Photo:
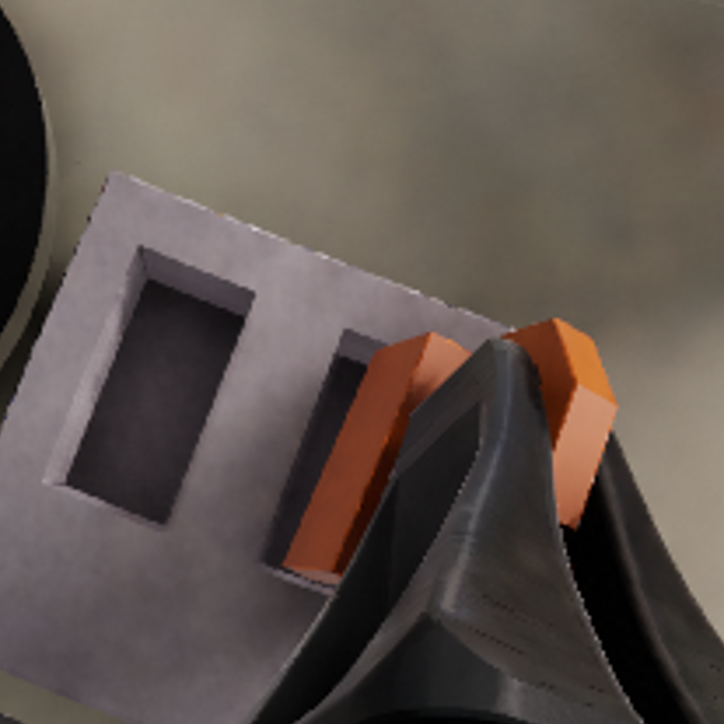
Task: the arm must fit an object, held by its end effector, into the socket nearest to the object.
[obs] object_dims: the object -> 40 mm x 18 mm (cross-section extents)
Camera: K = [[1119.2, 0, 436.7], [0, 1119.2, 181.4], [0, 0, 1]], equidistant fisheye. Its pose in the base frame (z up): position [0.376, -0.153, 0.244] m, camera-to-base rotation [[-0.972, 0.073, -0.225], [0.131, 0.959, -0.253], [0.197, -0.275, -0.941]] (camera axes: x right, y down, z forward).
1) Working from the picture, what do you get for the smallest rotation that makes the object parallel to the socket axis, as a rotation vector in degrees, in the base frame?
[1, 16, 0]
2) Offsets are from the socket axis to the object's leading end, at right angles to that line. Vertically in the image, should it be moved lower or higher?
Higher
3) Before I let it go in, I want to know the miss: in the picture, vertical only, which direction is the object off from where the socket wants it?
Down
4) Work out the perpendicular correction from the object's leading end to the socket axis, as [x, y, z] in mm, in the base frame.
[1.6, -1.9, 0.0]
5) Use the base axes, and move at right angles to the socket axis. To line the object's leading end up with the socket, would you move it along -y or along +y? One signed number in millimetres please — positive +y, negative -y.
-1.9
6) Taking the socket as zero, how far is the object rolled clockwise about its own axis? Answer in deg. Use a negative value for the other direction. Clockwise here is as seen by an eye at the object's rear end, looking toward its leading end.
4.7
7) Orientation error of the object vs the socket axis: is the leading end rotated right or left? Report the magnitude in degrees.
15.9° left
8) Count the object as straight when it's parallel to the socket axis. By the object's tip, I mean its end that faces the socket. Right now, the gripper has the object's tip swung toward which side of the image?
Left
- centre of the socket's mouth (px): [360, 469]
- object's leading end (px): [375, 479]
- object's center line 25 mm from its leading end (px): [445, 471]
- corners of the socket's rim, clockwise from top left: [344, 327], [463, 372], [378, 612], [254, 568]
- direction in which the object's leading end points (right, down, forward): [-0.46, 0.28, 0.85]
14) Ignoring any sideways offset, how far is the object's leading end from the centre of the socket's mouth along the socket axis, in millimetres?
Hard to tell when looking along the axis: roughly 0 to 14 mm. A look from the side would settle it.
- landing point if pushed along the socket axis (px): [371, 479]
